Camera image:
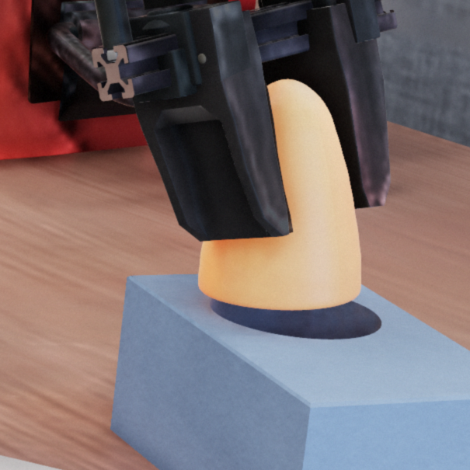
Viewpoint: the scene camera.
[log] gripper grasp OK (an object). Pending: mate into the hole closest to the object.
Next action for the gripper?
Swing the object's rear end 5° right, pivoting on its lower end. Shift the object 4.3 mm right. Then guide it straight in.
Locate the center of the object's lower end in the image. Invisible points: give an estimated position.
[279, 290]
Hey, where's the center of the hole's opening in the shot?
[295, 312]
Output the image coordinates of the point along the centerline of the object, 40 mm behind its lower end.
[285, 114]
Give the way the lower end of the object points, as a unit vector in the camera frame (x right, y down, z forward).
[-0.04, 0.96, 0.29]
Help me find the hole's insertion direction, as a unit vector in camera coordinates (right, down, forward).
[-0.13, 0.95, 0.29]
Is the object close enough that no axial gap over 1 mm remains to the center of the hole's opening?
No
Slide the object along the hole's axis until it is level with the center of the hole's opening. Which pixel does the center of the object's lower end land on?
[276, 310]
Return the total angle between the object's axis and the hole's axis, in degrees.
5°
